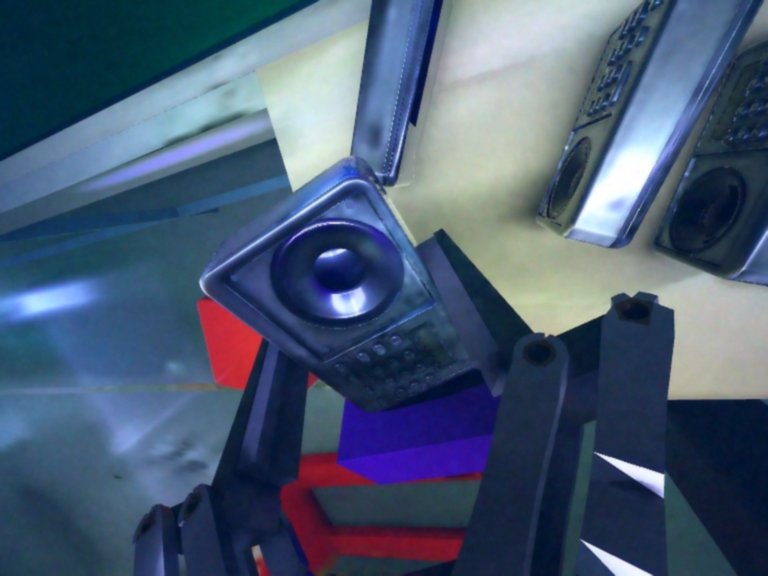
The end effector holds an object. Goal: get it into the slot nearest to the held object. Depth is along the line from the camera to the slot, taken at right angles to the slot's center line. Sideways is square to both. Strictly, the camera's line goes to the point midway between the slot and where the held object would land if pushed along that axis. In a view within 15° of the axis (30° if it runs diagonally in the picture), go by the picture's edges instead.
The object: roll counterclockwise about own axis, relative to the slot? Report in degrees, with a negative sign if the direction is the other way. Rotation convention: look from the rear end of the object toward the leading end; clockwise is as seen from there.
11

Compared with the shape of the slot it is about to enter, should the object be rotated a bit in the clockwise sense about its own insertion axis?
Yes

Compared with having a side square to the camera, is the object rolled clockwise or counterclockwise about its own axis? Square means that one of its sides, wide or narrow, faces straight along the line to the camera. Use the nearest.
clockwise

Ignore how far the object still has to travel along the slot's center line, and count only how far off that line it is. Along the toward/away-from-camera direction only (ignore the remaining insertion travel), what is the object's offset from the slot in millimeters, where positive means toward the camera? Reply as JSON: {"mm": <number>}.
{"mm": 8.4}

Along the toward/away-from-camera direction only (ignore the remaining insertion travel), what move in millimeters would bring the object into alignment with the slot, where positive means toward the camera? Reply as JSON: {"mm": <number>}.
{"mm": -8.4}

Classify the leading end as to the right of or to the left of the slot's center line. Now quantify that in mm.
0.4 mm right

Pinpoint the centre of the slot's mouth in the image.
[421, 375]

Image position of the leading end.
[418, 371]

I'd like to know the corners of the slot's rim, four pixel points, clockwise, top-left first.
[372, 366], [473, 335], [486, 387], [369, 415]

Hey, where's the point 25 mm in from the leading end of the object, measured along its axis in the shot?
[396, 347]

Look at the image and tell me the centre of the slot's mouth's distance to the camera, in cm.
18.5 cm

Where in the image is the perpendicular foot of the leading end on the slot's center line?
[409, 363]

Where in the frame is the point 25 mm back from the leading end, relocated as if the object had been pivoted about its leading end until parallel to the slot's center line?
[396, 348]

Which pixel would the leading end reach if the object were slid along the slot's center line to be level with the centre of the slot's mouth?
[430, 383]

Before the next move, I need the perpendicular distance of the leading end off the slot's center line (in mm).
8.4
